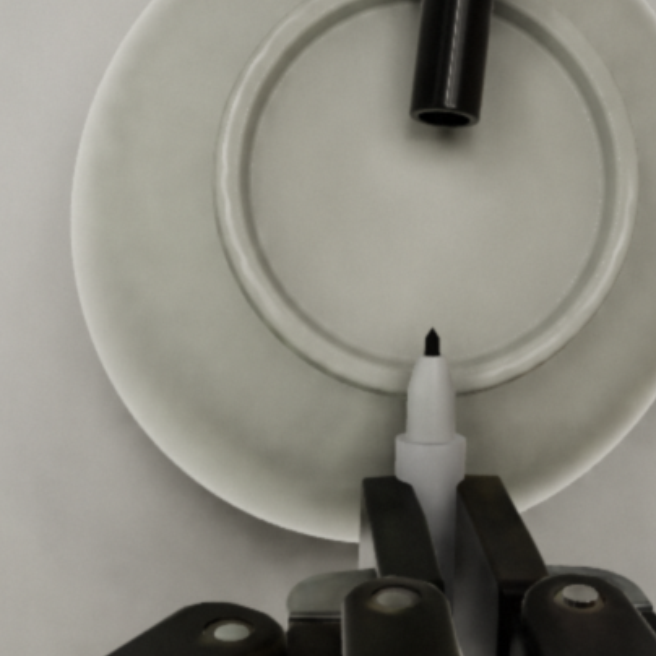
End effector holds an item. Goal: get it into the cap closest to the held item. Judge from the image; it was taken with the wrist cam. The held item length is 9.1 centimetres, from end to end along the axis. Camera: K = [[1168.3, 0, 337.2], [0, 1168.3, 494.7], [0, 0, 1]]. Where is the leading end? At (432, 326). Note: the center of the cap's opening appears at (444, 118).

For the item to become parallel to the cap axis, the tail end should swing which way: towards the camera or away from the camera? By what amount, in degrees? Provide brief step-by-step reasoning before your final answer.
If it were straight, the item would be seen about 85° from end-on
It's seen about 97° from end-on
Its tail end leans 97 - 85 = 12° away from the camera, so its leading end points towards the camera
So: Towards, 12°
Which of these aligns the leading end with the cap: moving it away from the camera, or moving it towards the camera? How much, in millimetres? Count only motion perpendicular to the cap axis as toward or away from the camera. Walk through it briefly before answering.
Leading end at (432, 326), cap at (444, 118)
Gap along the axis ≈ 29.7 mm
Pushed straight in, it lands at (457, 114)
Its miss has a component of 5.7 px towards the camera
Scale that way ≈ 1.95 px/mm
Offset = 5.7 / 1.95 = 2.9 mm
So: Away, 2.9 mm
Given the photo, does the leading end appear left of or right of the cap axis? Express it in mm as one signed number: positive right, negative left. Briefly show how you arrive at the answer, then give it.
Leading end at (432, 326), cap at (444, 118)
Gap along the axis ≈ 29.7 mm
Pushed straight in, it lands at (457, 114)
Its miss has a component of 12.5 px right
Scale that way ≈ 7.11 px/mm
Offset = 12.5 / 7.11 = 1.8 mm
So: +1.8
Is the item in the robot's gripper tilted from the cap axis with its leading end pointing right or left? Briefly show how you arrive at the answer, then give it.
Leading end at (432, 326)
20 mm back along its center line: (430, 464)
If it were straight, that would be at (416, 467)
The difference has a component of 13.6 px right
At about 6.97 px/mm, that's 13.6 / 6.97 = 2.0 mm
Its tail end leans asin(2.0 / 20) = 6° that way, so its leading end points left
So: Left
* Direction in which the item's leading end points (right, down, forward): [0.00, -0.97, -0.26]
